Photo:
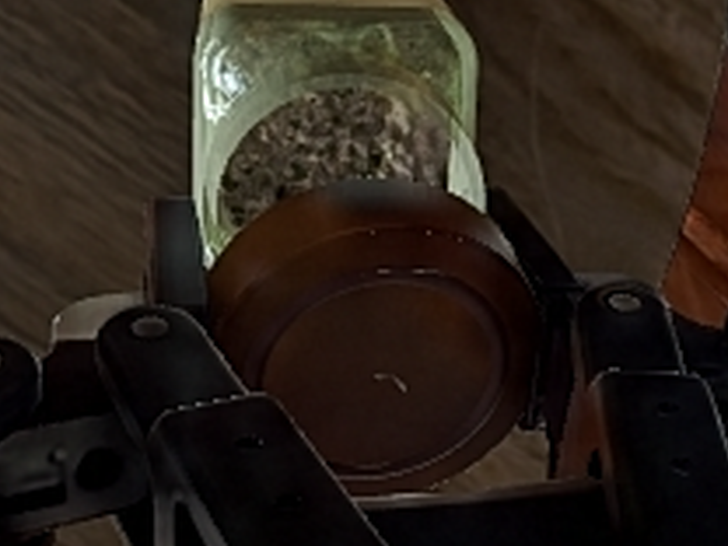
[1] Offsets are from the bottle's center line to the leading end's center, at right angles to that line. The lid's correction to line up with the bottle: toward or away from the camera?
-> Toward
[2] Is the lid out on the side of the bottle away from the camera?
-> Yes
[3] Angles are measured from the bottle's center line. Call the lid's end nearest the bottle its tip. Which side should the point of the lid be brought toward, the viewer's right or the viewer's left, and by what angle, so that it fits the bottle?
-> The viewer's right, 4°
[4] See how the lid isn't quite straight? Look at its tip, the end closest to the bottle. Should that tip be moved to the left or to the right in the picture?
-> Right
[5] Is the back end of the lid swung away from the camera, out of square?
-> Yes
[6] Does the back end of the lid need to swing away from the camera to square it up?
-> No
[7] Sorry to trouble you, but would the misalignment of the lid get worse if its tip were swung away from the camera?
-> No
